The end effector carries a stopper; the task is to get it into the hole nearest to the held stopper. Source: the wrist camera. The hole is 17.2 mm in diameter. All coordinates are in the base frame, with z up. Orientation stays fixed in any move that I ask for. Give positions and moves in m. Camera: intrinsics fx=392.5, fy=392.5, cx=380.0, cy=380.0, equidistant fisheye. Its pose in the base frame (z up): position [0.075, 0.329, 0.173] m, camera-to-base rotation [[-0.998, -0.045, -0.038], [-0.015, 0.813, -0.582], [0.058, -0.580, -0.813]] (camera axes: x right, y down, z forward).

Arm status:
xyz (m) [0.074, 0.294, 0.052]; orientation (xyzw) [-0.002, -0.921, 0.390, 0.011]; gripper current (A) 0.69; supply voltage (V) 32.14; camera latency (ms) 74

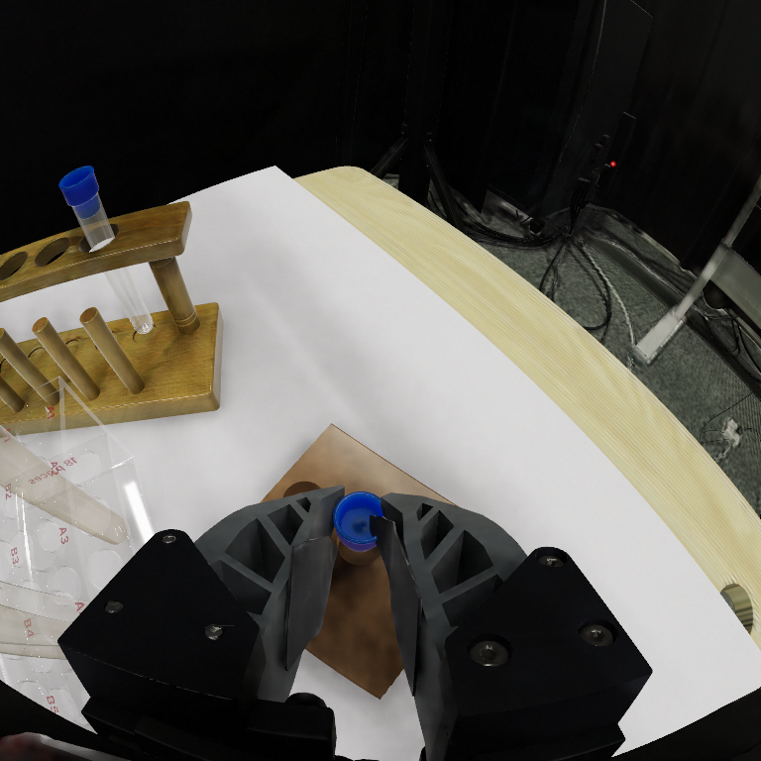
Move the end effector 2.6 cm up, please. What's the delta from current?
[0.000, 0.000, 0.026]
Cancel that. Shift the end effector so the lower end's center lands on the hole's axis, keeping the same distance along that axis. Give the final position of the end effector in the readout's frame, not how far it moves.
[0.074, 0.293, 0.052]
